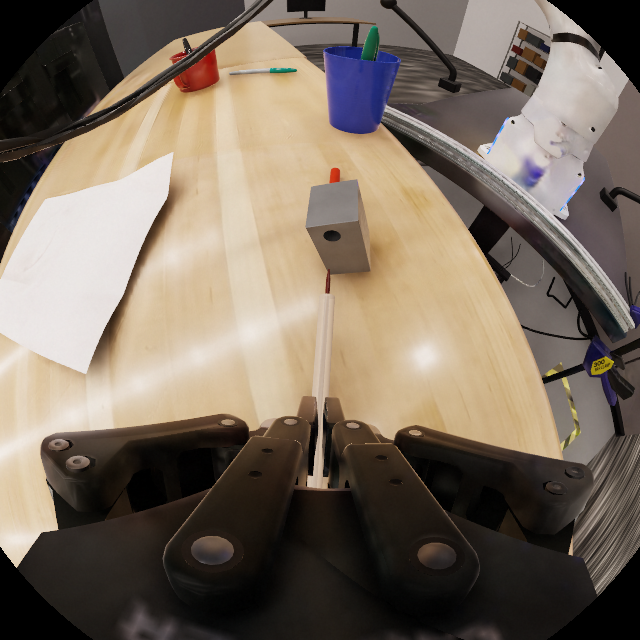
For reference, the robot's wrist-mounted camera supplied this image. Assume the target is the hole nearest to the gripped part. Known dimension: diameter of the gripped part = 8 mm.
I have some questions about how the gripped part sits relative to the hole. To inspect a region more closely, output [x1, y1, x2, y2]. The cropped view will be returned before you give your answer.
[260, 220, 390, 350]
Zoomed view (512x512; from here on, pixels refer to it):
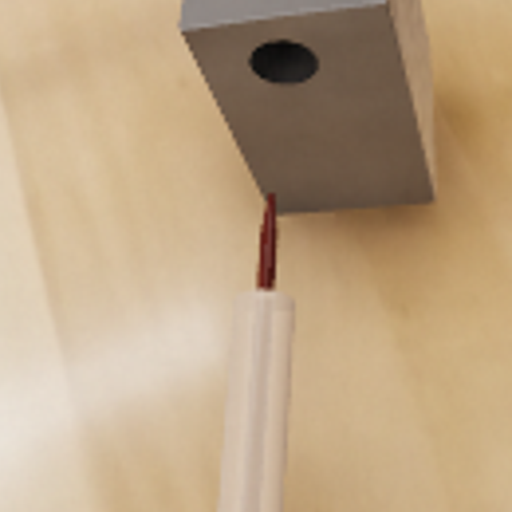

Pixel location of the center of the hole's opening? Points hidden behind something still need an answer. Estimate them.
[283, 63]

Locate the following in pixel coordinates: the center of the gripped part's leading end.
[271, 193]

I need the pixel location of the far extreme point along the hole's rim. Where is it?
[282, 84]

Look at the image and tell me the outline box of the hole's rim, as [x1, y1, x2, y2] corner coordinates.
[249, 40, 318, 84]

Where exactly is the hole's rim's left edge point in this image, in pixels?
[249, 61]

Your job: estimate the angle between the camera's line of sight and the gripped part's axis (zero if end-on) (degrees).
62

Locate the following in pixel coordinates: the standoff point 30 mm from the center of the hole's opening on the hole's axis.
[272, 246]

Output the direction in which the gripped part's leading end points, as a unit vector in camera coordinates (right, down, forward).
[0.07, -0.95, 0.30]

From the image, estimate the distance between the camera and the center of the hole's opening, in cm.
15.1 cm

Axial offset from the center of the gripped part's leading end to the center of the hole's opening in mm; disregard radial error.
17.9 mm

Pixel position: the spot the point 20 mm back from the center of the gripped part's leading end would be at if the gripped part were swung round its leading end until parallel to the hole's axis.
[263, 325]

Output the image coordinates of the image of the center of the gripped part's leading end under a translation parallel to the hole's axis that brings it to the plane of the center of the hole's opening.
[278, 91]

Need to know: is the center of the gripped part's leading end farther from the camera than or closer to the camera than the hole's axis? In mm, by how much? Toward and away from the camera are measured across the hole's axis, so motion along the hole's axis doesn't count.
6.6 mm farther

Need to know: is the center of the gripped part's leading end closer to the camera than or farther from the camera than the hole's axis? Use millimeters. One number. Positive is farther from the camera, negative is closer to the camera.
+6.6

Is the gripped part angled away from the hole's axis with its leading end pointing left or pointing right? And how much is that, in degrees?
0°

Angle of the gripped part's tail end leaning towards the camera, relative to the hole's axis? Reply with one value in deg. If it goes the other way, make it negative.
-5

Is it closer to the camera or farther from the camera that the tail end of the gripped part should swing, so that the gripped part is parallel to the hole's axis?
Closer
